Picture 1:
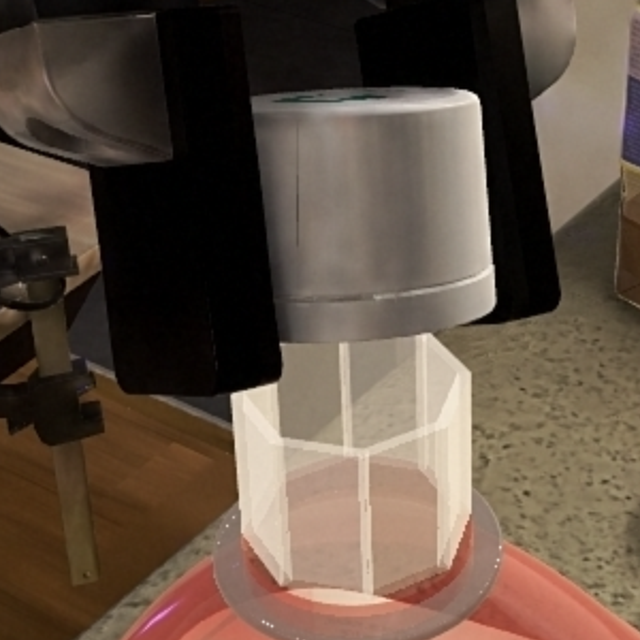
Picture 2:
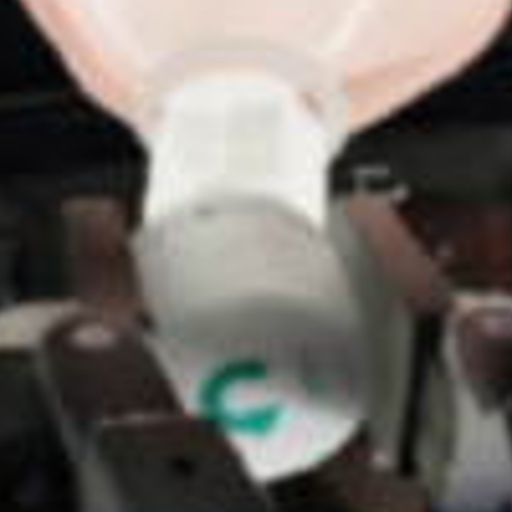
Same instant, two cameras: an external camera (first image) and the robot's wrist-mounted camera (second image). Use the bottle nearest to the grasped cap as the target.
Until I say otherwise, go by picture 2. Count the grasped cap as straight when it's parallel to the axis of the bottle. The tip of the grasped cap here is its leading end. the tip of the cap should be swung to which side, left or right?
right

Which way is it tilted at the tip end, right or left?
left

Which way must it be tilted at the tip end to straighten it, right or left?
right

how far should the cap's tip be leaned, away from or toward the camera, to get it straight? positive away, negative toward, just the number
-19°

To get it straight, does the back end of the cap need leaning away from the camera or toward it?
Away from the camera

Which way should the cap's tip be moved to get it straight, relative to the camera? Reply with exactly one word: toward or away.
toward
